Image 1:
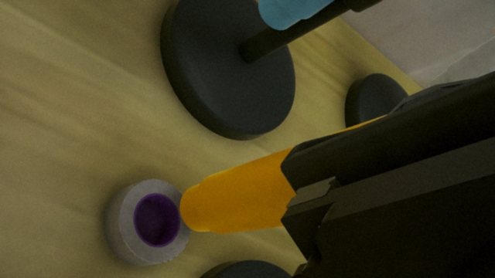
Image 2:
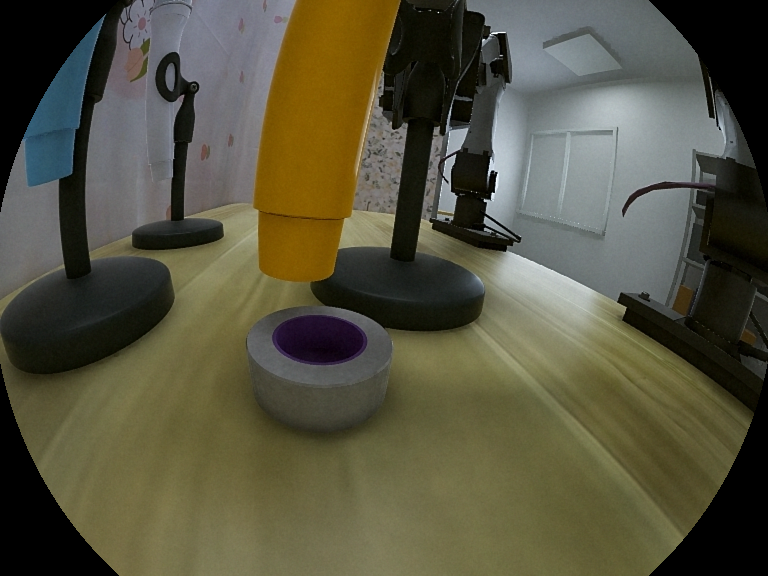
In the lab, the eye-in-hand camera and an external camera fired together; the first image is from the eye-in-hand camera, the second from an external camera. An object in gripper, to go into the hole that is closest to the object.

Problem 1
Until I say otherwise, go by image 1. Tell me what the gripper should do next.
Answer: Swing the object's back end 2.1° away from the viewer, pivoting on its leading end. Move the object 0.0155 m toward the viewer. Then push it straight in.
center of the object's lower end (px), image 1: (198, 208)
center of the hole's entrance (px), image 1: (157, 219)
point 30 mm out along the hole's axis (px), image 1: (190, 210)
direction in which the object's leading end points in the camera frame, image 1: [-0.64, 0.24, 0.73]
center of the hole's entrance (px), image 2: (319, 336)
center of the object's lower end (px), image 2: (296, 268)
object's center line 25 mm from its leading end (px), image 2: (304, 190)
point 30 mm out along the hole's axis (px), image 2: (325, 236)
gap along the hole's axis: 0.0167 m
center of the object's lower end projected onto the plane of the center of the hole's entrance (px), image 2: (295, 315)
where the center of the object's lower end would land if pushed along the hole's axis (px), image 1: (180, 213)
